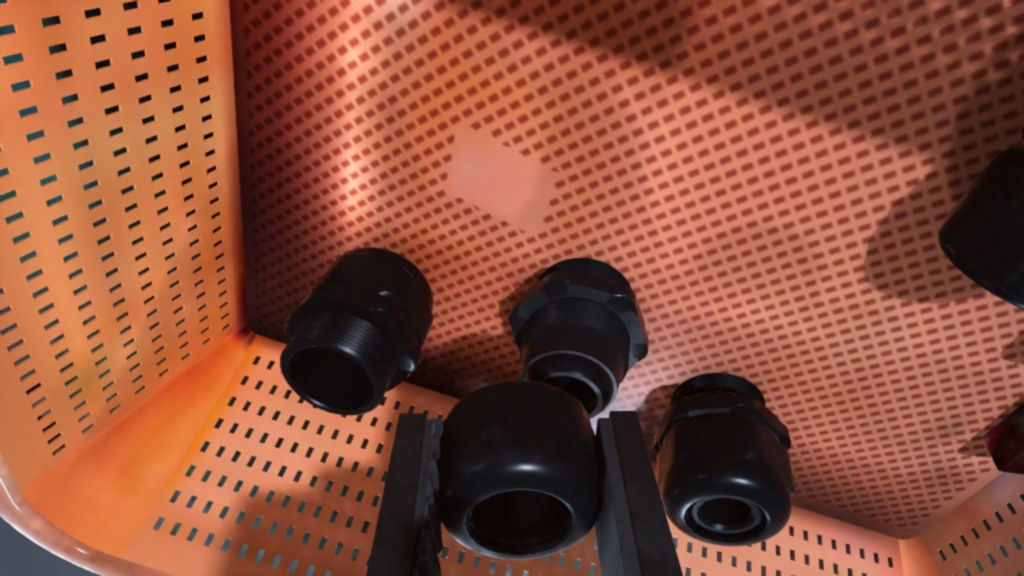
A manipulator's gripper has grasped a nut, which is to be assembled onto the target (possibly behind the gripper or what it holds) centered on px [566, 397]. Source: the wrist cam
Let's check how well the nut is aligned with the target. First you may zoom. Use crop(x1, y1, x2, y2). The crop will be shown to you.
crop(390, 250, 690, 550)
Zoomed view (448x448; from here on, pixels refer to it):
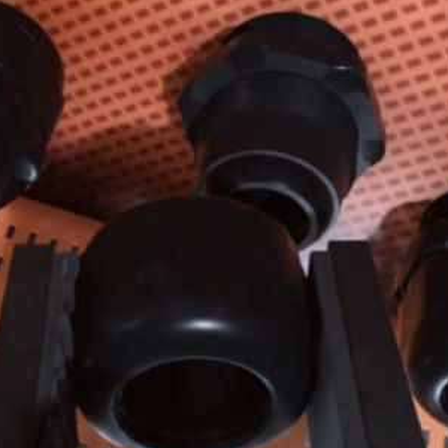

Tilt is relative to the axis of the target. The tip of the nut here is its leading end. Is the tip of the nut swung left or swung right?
It's swung left.

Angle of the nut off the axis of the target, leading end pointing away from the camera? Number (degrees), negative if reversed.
4

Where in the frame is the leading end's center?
(190, 272)

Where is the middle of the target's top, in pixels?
(264, 220)

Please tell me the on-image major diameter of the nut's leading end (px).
220

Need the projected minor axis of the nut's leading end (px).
149

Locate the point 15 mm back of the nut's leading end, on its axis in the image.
(192, 344)

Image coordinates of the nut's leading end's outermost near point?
(202, 192)

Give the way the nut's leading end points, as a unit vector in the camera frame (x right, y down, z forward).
[-0.02, -0.58, 0.81]

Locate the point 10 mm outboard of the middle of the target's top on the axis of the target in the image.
(257, 262)

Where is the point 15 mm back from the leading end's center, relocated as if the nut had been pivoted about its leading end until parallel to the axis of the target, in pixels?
(172, 345)

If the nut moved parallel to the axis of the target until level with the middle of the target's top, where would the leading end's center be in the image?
(206, 205)
